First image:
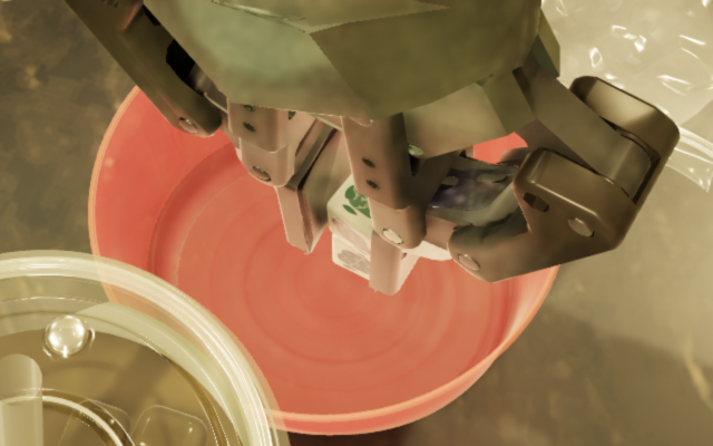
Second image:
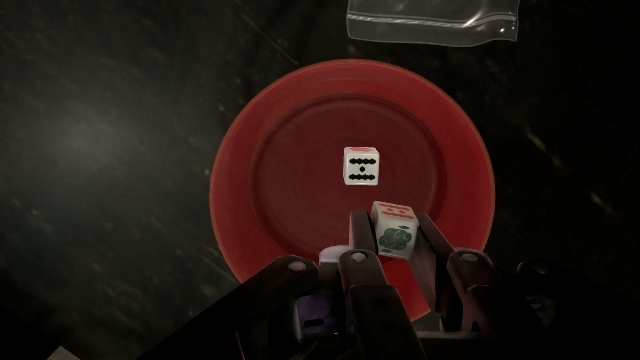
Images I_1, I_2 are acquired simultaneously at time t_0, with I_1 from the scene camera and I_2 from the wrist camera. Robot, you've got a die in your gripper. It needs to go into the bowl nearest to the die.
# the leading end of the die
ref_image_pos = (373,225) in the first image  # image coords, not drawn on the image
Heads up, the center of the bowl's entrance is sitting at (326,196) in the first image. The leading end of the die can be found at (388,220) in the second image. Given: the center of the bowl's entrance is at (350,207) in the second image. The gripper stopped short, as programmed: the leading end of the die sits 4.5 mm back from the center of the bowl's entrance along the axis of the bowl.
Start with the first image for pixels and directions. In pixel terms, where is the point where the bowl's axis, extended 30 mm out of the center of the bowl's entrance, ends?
(324,131)
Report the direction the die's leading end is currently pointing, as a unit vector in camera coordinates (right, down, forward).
[0.03, 0.41, 0.91]
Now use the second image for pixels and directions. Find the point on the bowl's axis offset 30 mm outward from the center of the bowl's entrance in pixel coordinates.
(355,233)
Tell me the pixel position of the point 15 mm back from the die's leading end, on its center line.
(394,237)
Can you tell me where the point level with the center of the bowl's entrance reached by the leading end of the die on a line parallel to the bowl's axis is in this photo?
(386,217)
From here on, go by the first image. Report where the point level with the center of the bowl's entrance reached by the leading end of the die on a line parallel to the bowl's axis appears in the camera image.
(373,234)
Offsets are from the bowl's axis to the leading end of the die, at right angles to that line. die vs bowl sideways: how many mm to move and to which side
11 mm, left
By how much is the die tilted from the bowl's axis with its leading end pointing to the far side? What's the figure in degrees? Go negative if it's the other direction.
5
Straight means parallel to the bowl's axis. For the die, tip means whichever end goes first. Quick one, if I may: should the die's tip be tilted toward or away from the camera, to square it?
Toward
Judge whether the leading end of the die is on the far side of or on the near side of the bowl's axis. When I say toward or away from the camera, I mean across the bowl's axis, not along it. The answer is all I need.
Near side
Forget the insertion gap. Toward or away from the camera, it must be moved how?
Away from the camera
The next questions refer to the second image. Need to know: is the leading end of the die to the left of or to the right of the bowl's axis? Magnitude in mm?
Right, 13 mm
